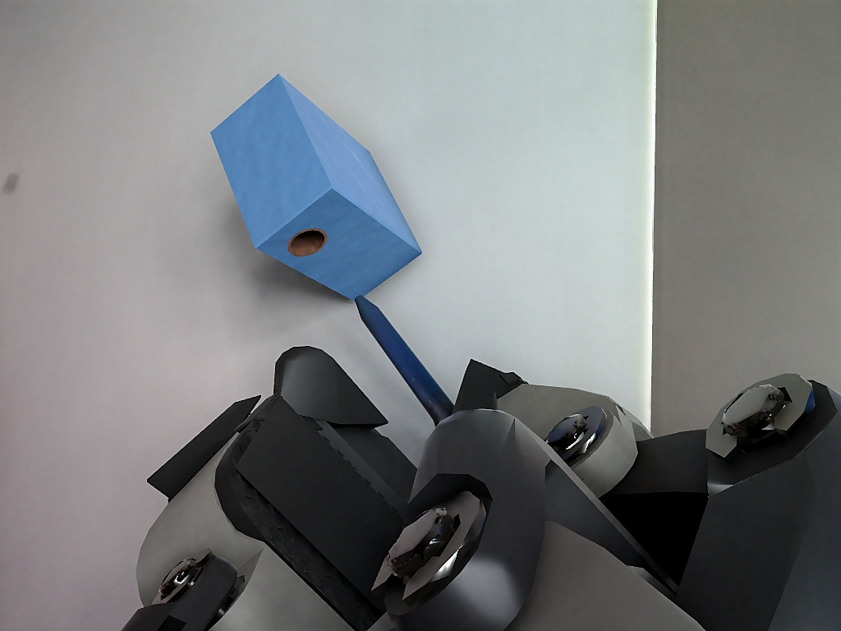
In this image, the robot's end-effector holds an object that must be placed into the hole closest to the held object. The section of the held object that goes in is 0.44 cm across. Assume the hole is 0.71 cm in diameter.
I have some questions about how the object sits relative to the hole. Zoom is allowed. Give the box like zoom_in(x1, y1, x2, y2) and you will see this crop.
zoom_in(180, 140, 520, 480)
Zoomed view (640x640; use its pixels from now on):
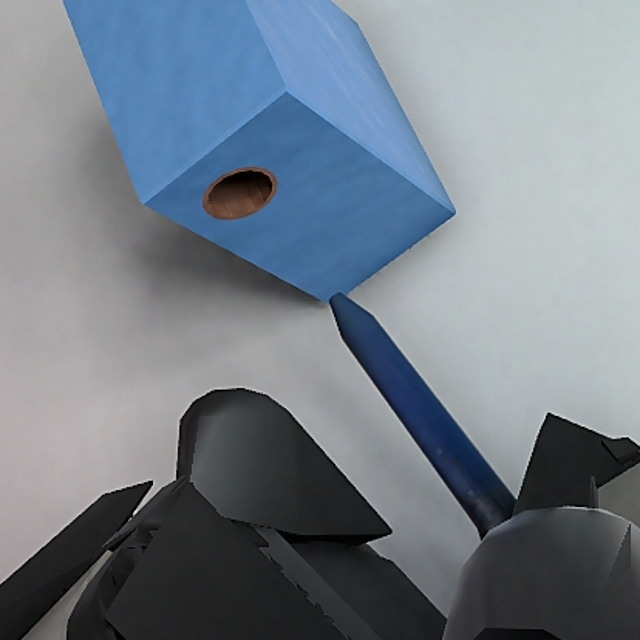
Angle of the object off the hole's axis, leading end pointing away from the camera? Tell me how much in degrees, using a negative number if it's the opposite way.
-11
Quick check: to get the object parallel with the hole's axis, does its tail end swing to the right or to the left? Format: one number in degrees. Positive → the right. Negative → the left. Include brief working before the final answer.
Leading end at [335, 297]
20 mm back along its center line: [453, 455]
If it were straight, that would be at [410, 464]
The difference has a component of 43.5 px to the right
At about 10.65 px/mm, that's 43.5 / 10.65 = 4.1 mm
Its tail end leans asin(4.1 / 20) = 12° that way, so its leading end points to the left
Answer: -12
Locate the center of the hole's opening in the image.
[240, 193]
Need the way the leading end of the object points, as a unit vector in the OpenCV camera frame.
[-0.59, -0.76, 0.29]
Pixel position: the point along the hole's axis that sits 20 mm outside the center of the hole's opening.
[305, 344]
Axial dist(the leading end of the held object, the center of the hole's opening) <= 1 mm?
no
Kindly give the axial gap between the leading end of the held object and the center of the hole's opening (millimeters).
16.7 mm
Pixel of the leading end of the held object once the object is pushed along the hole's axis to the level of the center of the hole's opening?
[279, 174]
